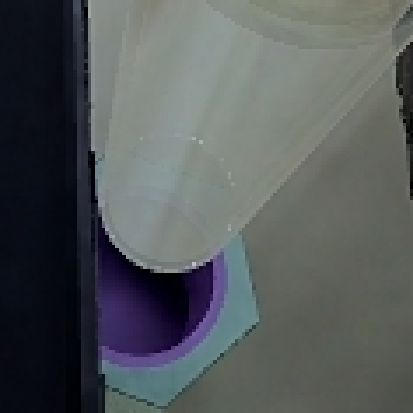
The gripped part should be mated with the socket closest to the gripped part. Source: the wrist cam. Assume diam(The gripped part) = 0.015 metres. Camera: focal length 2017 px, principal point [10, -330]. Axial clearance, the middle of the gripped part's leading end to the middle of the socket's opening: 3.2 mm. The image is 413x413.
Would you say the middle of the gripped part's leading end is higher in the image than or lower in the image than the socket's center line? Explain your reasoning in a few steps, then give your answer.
Leading end at [169, 199], socket at [138, 275]
Gap along the axis ≈ 3.2 mm
Pushed straight in, it lands at [167, 203]
Its miss has a component of 71.6 px toward the top of the picture
Scale that way ≈ 9.68 px/mm
Offset = 71.6 / 9.68 = 7.4 mm
Answer: Higher

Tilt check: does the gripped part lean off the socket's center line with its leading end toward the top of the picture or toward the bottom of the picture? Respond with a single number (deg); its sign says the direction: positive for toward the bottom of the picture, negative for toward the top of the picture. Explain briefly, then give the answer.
Leading end at [169, 199]
50 mm back along its center line: [195, 144]
If it were straight, that would be at [206, 119]
The difference has a component of 24.7 px toward the bottom of the picture
At about 12.25 px/mm, that's 24.7 / 12.25 = 2.0 mm
Its rear end leans asin(2.0 / 50) = 2° that way, so its leading end points toward the top of the picture
Answer: -2
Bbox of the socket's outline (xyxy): [61, 196, 214, 355]
